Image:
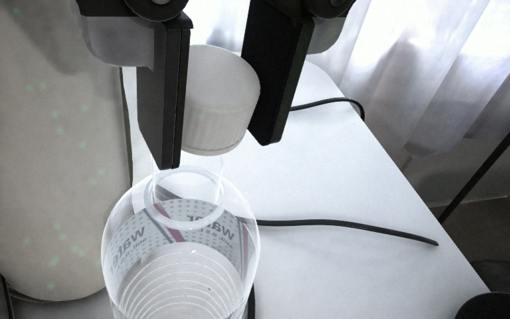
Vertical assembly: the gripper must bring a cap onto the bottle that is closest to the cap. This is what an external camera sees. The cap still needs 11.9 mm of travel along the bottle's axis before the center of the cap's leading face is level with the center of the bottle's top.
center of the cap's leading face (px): [202, 120]
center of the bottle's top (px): [188, 159]
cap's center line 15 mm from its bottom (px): [211, 83]
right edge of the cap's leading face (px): [245, 126]
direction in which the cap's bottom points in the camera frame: [-0.28, 0.59, 0.76]
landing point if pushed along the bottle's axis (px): [200, 148]
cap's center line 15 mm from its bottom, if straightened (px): [205, 76]
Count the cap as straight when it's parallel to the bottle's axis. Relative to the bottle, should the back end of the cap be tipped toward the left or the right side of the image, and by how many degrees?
Toward the left side, 6 degrees
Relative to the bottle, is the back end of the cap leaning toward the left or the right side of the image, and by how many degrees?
Toward the right side, 6 degrees
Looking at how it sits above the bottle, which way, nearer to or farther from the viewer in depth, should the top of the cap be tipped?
Away from the viewer
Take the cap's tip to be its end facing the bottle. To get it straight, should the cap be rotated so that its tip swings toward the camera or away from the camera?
Toward the camera
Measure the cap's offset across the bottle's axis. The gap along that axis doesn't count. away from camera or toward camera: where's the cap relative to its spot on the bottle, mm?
away from camera, 5.3 mm
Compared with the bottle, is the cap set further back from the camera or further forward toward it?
Further back
